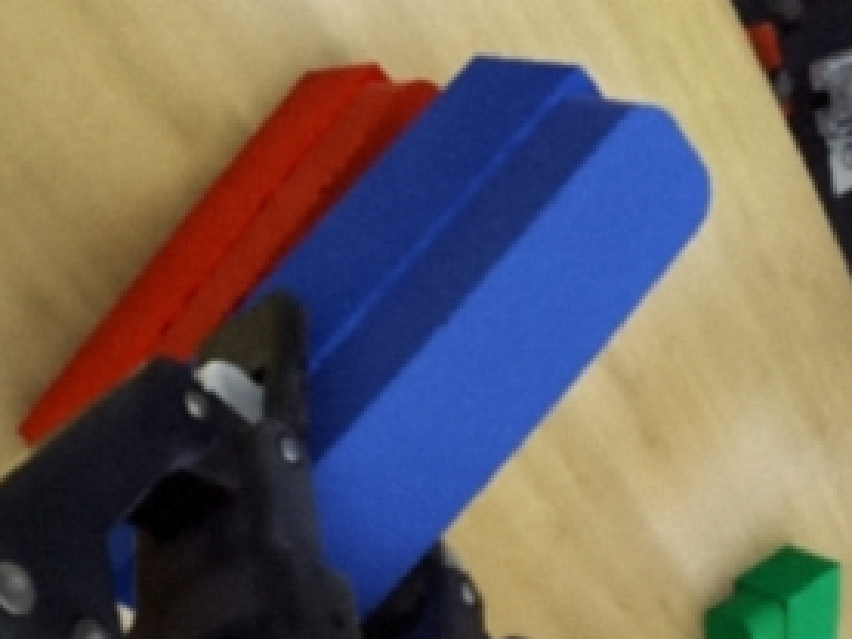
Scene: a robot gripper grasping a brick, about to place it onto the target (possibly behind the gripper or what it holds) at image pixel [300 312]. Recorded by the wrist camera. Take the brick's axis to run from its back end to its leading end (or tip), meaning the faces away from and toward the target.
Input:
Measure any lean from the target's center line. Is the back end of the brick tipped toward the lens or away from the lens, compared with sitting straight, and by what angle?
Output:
Toward the lens, 3°

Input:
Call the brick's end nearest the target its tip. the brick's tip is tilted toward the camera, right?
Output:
no

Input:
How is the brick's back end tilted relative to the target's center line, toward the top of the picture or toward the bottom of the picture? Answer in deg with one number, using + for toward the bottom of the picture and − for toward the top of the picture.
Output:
+8

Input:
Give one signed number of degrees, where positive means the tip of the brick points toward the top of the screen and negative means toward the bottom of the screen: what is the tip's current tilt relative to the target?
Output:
8

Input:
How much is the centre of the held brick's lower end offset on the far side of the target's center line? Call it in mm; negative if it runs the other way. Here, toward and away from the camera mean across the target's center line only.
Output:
-0.3

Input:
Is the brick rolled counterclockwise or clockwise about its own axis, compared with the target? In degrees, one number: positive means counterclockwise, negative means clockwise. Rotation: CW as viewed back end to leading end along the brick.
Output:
-1
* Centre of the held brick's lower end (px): [322, 317]
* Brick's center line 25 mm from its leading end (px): [372, 354]
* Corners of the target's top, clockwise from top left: [420, 63], [493, 146], [176, 571], [75, 502]
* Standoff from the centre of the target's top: 10.9 mm
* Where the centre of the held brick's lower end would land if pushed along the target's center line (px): [299, 310]
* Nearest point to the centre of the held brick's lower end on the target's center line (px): [323, 320]
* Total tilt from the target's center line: 9°
